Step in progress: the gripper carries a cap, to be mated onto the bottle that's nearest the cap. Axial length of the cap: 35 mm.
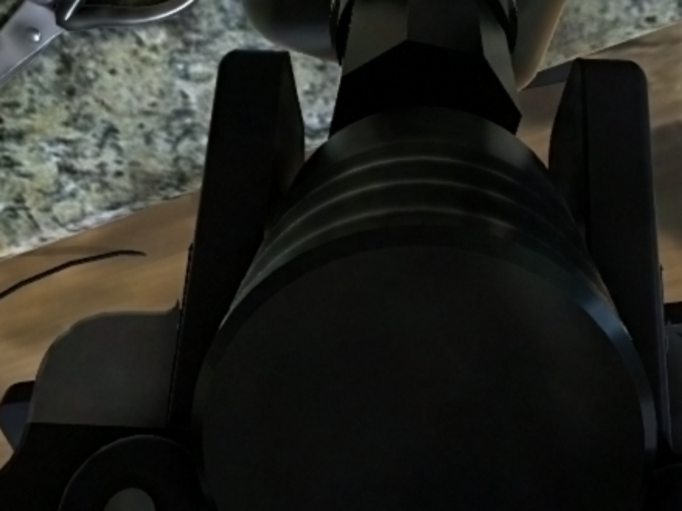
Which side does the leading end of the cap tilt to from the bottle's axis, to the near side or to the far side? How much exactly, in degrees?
Far side, 15.8 deg

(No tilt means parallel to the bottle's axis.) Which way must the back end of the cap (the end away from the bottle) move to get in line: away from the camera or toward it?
Away from the camera

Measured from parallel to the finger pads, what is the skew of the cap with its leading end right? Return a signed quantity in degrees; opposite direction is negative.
0.1

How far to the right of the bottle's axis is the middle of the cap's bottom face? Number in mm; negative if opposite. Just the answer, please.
-0.1

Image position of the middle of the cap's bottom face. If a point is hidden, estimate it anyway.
[423, 250]

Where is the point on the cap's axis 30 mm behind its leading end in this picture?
[423, 407]

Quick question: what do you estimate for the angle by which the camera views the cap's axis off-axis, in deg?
21.5 deg

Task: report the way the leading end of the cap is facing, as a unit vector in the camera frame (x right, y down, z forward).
[0.04, -0.25, 0.97]

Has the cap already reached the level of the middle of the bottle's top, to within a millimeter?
No

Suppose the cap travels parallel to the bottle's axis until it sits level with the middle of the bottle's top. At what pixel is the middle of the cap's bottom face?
[423, 127]
